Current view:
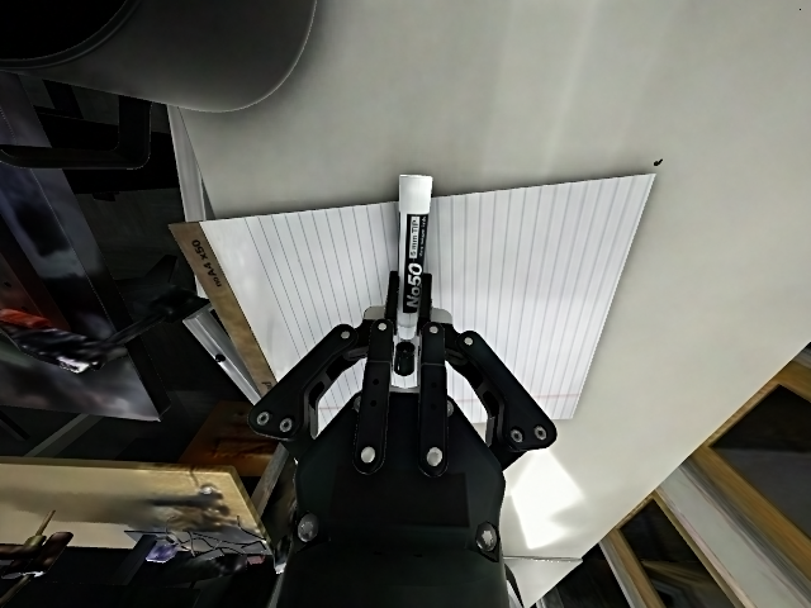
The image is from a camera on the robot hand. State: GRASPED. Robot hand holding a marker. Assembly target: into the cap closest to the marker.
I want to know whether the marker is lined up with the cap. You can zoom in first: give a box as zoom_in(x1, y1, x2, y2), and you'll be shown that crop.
zoom_in(310, 250, 440, 380)
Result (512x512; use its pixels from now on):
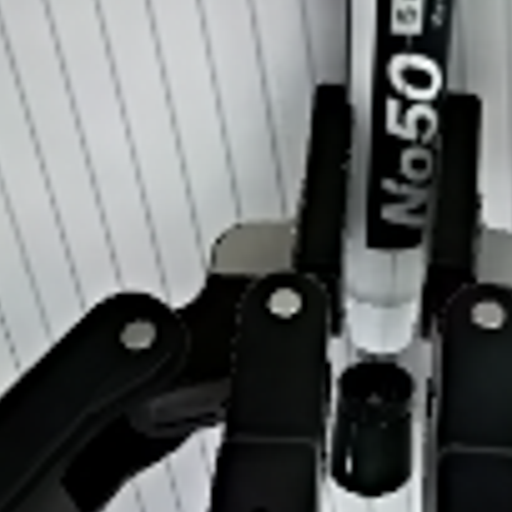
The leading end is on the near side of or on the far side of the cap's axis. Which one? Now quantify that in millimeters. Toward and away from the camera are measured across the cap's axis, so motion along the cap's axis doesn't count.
Near side, 1.7 mm
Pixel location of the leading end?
(380, 334)
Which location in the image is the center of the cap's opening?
(376, 382)
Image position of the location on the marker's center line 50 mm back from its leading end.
(395, 93)
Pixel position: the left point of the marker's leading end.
(348, 332)
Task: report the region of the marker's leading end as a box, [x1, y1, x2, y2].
[348, 315, 412, 353]
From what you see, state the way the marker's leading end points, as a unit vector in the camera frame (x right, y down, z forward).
[-0.05, 0.86, 0.51]
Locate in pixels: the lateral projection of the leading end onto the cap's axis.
(379, 328)
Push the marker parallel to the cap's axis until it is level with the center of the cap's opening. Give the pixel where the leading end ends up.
(376, 388)
